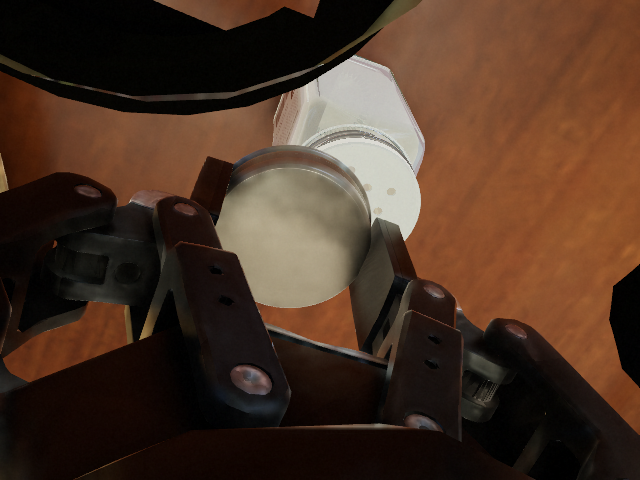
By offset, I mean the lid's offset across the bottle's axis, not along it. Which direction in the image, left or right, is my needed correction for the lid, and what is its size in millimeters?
Right, 18.6 mm

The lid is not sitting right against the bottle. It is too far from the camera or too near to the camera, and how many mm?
Too near to the camera, by 4.3 mm.
